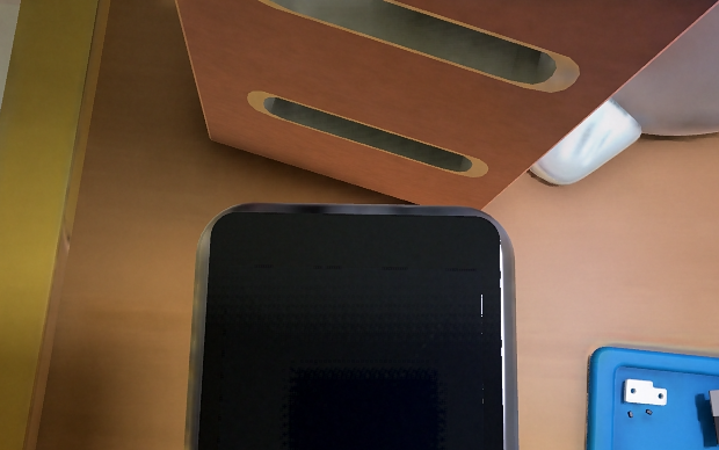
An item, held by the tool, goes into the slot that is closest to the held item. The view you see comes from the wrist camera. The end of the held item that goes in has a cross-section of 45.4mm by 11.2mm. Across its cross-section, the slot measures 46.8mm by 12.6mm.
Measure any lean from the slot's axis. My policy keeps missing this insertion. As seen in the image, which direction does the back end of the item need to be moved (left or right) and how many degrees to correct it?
Left, 15 degrees
